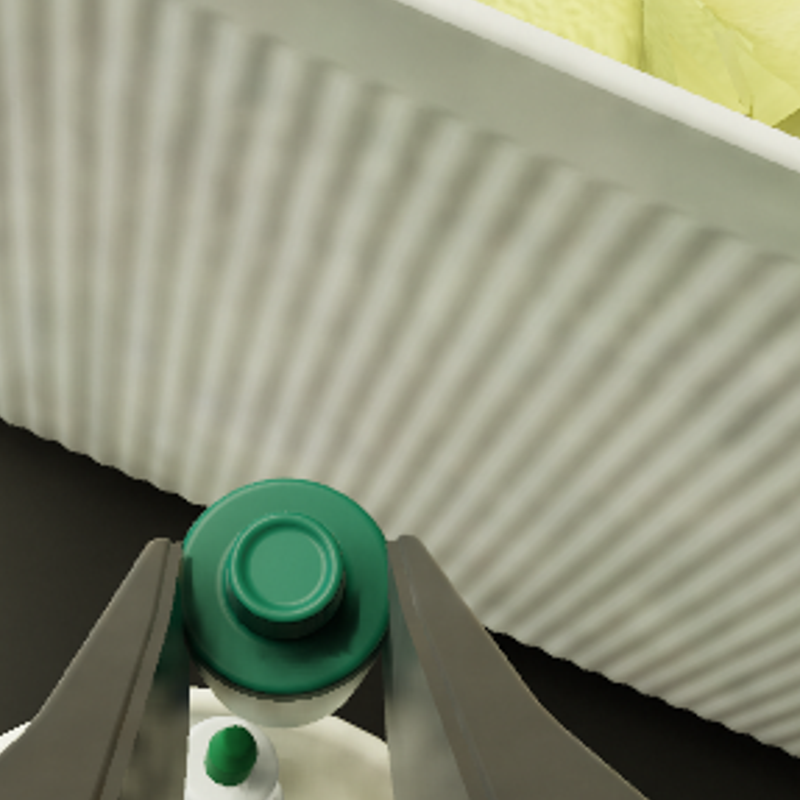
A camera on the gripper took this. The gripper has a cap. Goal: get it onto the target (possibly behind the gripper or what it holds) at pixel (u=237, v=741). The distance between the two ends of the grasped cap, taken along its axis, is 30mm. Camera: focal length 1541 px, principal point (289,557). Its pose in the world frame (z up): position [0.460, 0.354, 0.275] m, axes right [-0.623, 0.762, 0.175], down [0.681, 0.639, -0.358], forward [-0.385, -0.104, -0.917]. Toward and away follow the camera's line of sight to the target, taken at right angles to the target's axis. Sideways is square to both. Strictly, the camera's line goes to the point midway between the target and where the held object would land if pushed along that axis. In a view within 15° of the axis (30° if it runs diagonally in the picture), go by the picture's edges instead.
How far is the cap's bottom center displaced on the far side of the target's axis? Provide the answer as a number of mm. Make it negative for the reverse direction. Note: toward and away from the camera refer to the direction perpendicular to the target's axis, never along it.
9
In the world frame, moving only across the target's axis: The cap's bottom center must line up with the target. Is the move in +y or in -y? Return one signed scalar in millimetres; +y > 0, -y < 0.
2
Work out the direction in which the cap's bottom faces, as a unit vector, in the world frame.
[-0.18, 0.08, -0.98]
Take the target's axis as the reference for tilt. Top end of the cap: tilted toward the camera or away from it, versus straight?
Toward
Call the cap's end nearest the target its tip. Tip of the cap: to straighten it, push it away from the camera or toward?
Toward
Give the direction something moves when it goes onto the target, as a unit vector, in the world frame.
[0.00, 0.00, -1.00]
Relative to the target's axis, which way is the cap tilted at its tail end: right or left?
left
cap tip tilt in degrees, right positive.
6.6
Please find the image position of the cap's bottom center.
(282,645)
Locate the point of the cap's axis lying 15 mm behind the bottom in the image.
(282,606)
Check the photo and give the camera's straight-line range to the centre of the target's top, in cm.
15.7 cm
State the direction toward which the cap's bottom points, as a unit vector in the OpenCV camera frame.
[0.00, 0.28, 0.96]
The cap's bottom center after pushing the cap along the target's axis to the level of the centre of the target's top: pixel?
(271,666)
